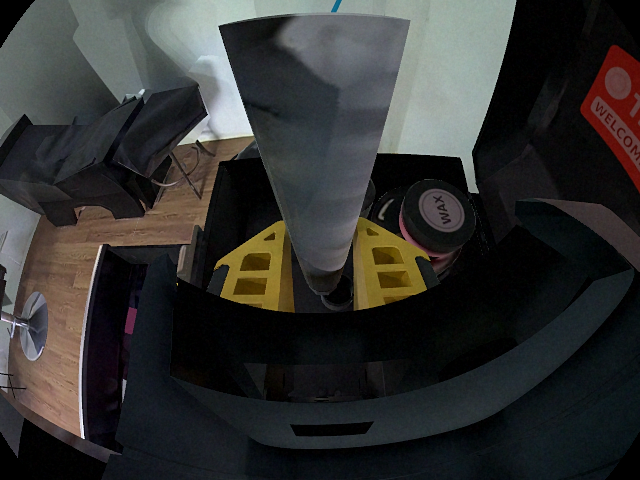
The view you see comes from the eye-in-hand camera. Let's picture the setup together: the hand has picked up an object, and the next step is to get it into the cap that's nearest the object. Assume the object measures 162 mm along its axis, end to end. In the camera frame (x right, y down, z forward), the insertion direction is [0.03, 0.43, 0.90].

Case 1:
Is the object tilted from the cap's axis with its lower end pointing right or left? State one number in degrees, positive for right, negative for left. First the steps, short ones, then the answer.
Lower end at [323, 281]
50 mm back along its center line: [322, 255]
If it were straight, that would be at [321, 254]
The difference has a component of 0.6 px right
At about 1.92 px/mm, that's 0.6 / 1.92 = 0.3 mm
Its back end leans asin(0.3 / 50) = 0° that way
Answer: 0

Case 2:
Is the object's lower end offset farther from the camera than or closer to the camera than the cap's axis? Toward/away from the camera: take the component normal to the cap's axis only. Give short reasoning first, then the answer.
Lower end at [323, 281], cap at [337, 288]
Gap along the axis ≈ 7.5 mm
Pushed straight in, it lands at [323, 284]
Its miss has a component of 3.7 px farther from the camera
Scale that way ≈ 1.32 px/mm
Offset = 3.7 / 1.32 = 2.8 mm
Answer: farther

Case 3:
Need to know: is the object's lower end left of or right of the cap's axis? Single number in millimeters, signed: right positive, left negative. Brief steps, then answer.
Lower end at [323, 281], cap at [337, 288]
Gap along the axis ≈ 7.5 mm
Pushed straight in, it lands at [323, 284]
Its miss has a component of 14.9 px left
Scale that way ≈ 1.37 px/mm
Offset = 14.9 / 1.37 = 10.9 mm
Answer: -10.9
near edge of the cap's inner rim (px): [337, 303]
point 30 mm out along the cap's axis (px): [339, 276]
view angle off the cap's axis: 15°
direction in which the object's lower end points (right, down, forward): [0.02, 0.42, 0.91]
